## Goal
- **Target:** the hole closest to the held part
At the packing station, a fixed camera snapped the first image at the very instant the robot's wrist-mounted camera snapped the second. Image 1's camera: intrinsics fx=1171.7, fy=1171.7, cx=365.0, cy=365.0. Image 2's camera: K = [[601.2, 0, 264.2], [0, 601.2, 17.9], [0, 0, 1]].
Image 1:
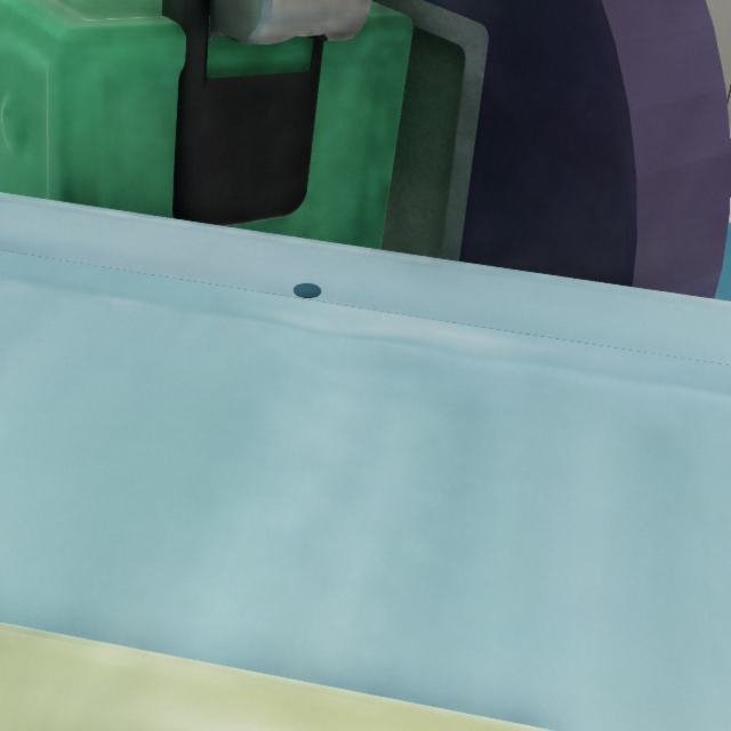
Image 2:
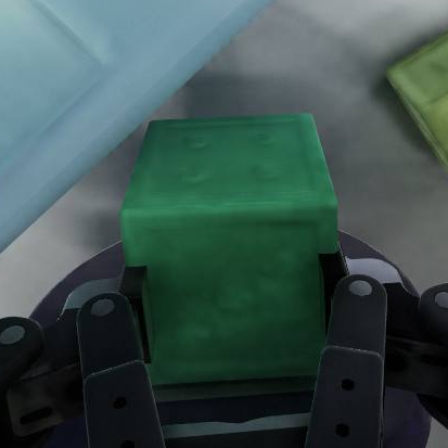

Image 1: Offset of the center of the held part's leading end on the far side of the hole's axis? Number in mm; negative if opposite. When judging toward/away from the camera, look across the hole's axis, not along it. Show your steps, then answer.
Image 1: leading end at x=295, y=136, hole at x=335, y=164
Image 2: leading end at x=240, y=310, hole at x=223, y=315
Let g be the gap along the axis, d the offset away from image 1's camera, and s the offset downward in image 1
s ≈ -6.0 mm
In image 1 it looks 5.6 mm out along the axis: 0.82 g + 0.57 d + 0.01 s = 5.6
In image 2 it looks 5.3 mm across the axis (right is positive): 0.93 d - 0.37 s = 5.3
Solving: g = 4.6 mm, d = 3.3 mm
Final answer: 3.3

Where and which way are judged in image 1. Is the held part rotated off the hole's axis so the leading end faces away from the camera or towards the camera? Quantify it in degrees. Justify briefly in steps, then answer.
Leading end at x=295, y=136
50 mm back along its center line: x=11, y=169
If it were straight, that would be at x=15, y=192
The difference has a component of 1.4 px towards the camera
At about 2.4 px/mm, that's 1.4 / 2.4 = 0.6 mm
Its back end leans asin(0.6 / 50) = 1° that way, so its leading end points away from the camera
Final answer: away, 1°

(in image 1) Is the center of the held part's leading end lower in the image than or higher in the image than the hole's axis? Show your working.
Leading end at x=295, y=136, hole at x=335, y=164
Gap along the axis ≈ 4.6 mm
Pushed straight in, it lands at x=317, y=131
Its miss has a component of 35.5 px up in the image
Scale that way ≈ 5.95 px/mm
Offset = 35.5 / 5.95 = 6.0 mm
Final answer: higher
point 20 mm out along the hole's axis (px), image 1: x=236, y=186
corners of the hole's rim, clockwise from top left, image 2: x=148, y=268, x=302, y=258, x=322, y=377, x=117, y=392
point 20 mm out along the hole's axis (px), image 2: x=219, y=259
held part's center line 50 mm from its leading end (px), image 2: x=233, y=166
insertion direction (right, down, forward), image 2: [0.05, 0.98, 0.20]
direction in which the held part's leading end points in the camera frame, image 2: [0.03, 0.96, 0.26]
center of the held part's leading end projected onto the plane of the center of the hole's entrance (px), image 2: x=240, y=322

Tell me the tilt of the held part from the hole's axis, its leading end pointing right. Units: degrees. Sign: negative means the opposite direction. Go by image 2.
-1
